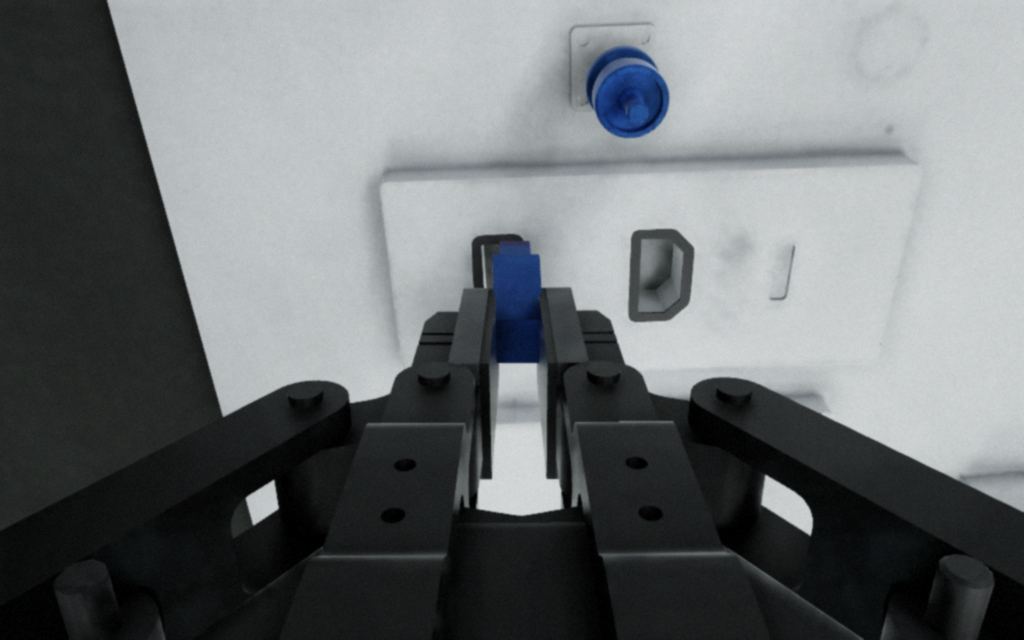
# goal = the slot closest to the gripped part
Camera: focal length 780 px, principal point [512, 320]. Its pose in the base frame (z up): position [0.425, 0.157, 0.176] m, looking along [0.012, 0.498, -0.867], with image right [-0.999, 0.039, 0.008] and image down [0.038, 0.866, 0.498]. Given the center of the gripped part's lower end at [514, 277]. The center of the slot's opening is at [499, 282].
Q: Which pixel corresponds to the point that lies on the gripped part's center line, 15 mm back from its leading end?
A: [516, 310]

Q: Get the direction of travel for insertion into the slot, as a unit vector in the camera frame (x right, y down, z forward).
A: [-0.01, -0.50, 0.87]

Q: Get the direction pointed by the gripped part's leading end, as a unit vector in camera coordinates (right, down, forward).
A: [-0.02, -0.50, 0.87]

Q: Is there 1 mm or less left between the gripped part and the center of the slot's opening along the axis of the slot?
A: No

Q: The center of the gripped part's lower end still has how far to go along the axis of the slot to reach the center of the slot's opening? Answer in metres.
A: 0.0055 m

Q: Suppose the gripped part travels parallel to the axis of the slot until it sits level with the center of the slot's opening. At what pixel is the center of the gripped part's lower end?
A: [514, 266]

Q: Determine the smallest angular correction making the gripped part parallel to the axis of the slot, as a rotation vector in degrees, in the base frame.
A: [0, 1, 0]

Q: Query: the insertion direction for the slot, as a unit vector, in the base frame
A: [0.00, 0.00, -1.00]

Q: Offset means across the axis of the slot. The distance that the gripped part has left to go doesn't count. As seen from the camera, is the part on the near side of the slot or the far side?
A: near

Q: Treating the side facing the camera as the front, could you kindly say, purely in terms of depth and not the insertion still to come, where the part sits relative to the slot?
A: In front of it

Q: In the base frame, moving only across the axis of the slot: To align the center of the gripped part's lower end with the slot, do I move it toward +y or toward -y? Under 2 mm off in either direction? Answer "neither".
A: +y

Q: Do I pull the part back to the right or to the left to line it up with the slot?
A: left

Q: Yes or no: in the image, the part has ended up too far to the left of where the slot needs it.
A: No

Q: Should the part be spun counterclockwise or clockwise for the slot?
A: Counterclockwise

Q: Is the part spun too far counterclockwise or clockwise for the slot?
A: Clockwise

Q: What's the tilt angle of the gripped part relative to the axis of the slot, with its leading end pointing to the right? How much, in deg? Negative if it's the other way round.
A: -1

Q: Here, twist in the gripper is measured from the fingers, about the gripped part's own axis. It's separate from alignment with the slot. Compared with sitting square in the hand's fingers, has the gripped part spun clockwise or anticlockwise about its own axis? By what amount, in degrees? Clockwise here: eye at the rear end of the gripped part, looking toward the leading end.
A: 0°

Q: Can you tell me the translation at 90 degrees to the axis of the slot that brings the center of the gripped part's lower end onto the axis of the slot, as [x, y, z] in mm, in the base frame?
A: [3.5, 4.0, 0.0]

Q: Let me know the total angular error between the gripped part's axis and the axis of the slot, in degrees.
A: 1
